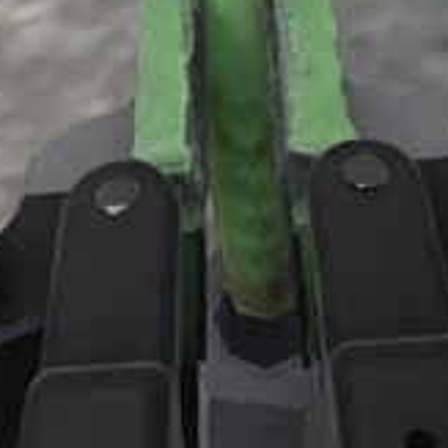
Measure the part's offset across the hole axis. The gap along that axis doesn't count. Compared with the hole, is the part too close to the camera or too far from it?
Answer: Too far

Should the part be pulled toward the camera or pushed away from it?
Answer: pulled

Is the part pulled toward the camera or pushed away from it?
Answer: pushed

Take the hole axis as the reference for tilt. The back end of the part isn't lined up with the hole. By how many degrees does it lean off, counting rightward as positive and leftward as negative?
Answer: -6.8°

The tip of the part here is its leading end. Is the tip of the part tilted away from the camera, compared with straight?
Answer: No

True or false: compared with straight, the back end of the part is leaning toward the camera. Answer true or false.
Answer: false
